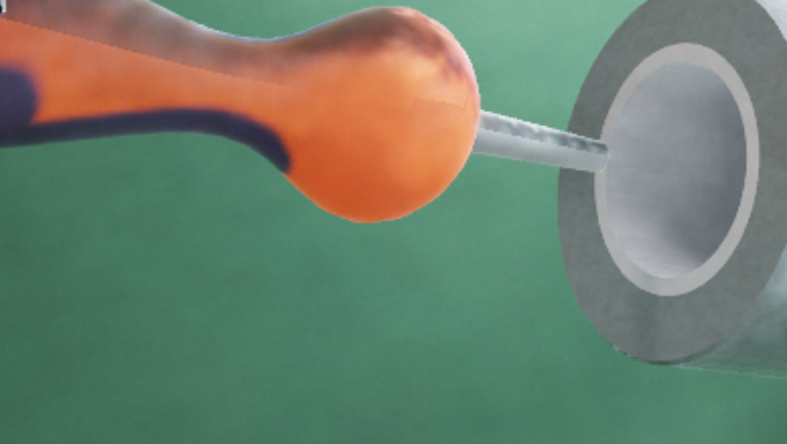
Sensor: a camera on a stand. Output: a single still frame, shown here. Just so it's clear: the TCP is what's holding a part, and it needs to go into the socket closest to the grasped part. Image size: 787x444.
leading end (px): (603, 157)
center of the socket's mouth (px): (673, 167)
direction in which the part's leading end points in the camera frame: [0.76, 0.19, 0.63]
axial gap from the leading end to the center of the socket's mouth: 6.1 mm
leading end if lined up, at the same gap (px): (623, 158)
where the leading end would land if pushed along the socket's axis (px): (652, 167)
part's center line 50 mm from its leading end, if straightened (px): (110, 62)
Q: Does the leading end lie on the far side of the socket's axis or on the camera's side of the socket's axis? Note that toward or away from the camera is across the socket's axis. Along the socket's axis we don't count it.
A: far side
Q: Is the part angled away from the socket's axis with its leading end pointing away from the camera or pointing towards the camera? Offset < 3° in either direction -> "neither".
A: neither
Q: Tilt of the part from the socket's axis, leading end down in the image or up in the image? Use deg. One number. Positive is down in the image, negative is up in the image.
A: -1
